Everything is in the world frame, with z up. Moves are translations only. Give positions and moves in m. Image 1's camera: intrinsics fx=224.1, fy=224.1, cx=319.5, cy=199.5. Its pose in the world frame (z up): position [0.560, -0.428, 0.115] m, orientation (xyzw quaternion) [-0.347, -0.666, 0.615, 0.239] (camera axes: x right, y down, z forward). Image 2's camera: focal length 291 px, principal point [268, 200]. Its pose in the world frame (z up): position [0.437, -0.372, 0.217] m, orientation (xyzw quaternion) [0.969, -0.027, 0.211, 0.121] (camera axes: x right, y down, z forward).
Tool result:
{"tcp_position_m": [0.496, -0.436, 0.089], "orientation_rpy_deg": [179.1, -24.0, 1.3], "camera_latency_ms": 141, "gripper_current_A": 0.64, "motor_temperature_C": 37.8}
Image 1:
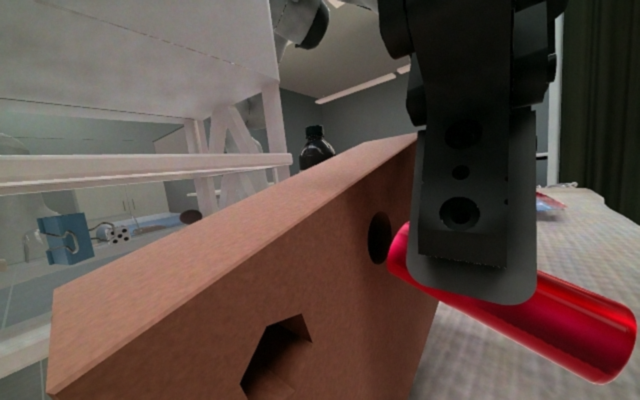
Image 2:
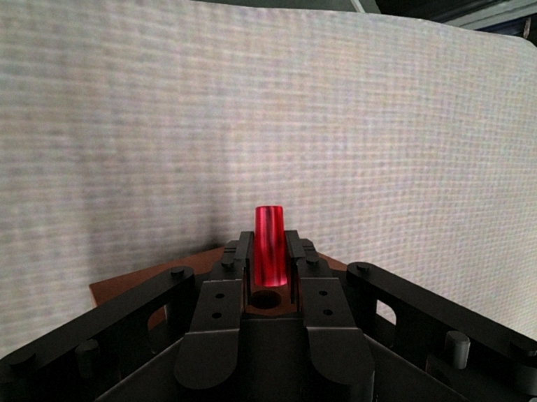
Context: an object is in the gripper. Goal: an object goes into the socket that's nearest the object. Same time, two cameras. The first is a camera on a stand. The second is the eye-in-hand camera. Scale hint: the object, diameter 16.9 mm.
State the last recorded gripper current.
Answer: 0.64 A
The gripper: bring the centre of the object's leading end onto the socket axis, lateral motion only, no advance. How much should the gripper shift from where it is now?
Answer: [-0.004, 0.000, 0.001]
